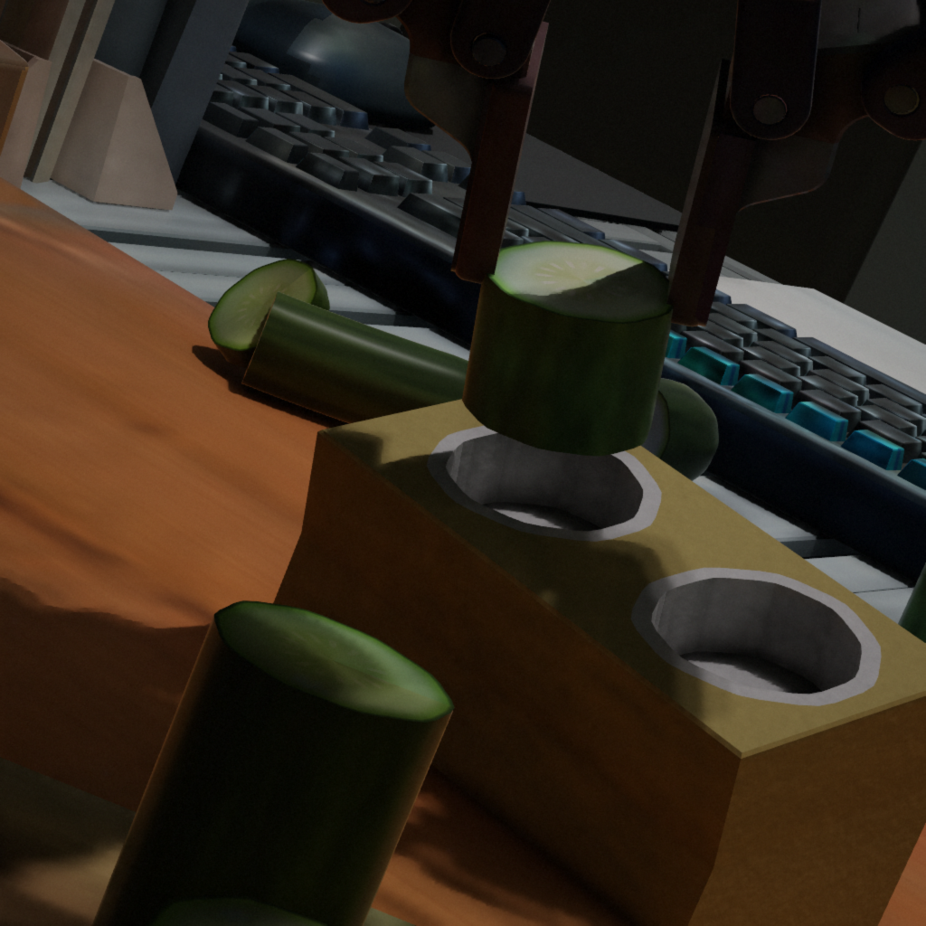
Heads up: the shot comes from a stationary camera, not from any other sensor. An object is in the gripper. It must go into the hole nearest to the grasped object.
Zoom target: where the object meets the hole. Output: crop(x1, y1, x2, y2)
crop(280, 220, 740, 680)
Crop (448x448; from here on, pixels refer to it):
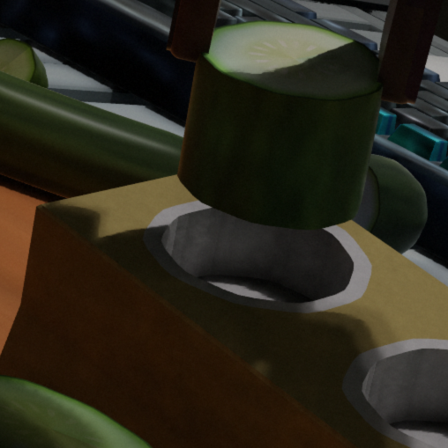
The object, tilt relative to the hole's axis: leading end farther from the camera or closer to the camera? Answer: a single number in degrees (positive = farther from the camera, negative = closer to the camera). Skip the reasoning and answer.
-1
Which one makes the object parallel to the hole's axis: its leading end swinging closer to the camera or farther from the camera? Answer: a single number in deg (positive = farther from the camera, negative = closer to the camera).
1
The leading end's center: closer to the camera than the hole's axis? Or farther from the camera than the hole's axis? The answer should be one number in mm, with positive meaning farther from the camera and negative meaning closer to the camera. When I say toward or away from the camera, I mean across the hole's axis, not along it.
-3
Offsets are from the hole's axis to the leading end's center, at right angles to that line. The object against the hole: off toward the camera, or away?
toward the camera
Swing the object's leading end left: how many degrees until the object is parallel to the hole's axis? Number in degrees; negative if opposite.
1
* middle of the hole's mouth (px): (259, 252)
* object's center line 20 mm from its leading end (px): (291, 74)
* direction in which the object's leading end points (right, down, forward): [-0.15, 0.88, 0.45]
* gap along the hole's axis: 14 mm
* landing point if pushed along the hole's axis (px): (256, 259)
